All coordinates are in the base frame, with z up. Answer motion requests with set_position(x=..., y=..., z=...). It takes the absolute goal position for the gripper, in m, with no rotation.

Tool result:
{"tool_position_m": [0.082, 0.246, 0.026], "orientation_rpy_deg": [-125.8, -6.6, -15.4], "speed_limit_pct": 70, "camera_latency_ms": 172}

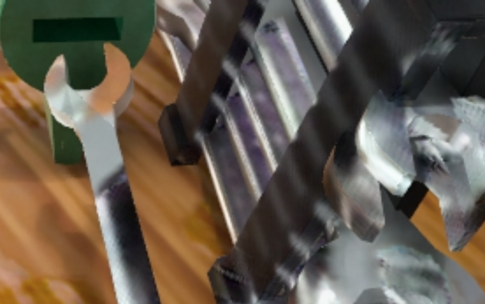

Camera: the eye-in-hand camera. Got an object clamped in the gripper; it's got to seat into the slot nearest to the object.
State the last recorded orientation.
[-125.8, -6.6, -15.4]
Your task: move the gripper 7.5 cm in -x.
set_position(x=0.007, y=0.246, z=0.026)
